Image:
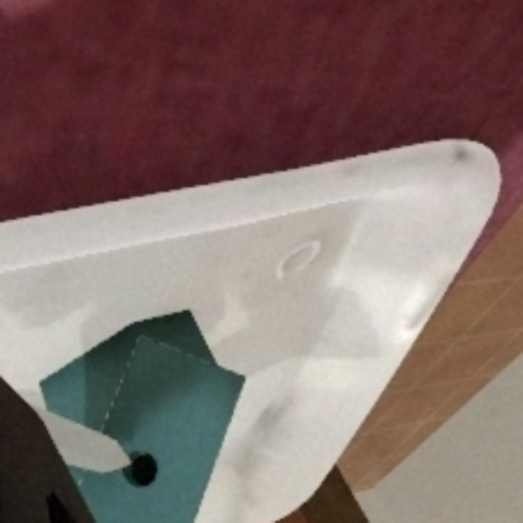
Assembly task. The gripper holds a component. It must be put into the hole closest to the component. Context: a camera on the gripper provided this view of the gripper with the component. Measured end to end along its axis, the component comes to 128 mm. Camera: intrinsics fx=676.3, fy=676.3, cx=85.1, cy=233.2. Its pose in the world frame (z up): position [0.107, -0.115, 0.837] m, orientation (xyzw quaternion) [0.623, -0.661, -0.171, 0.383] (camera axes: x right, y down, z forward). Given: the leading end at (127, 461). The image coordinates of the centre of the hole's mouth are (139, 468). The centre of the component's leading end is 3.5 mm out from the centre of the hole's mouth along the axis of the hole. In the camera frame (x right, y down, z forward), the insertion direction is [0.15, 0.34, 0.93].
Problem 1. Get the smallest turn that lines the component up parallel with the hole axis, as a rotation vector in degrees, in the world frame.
[5, -6, -8]
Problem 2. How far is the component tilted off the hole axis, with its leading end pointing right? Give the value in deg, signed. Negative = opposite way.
11
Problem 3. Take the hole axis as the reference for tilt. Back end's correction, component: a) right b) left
a
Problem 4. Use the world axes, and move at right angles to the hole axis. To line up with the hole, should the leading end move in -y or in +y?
-y
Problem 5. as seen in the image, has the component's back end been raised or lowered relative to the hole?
it's been raised.
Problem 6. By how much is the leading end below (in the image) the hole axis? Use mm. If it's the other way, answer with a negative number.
-1.2
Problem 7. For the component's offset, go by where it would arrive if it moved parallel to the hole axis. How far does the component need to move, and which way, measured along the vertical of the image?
1.2 mm toward the bottom
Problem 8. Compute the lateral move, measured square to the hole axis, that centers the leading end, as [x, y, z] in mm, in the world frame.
[0.0, -1.6, 1.7]
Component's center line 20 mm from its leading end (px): (94, 450)
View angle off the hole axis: 4°
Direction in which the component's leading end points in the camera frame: [0.33, 0.38, 0.86]
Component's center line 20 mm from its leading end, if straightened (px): (116, 458)
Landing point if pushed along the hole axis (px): (129, 462)
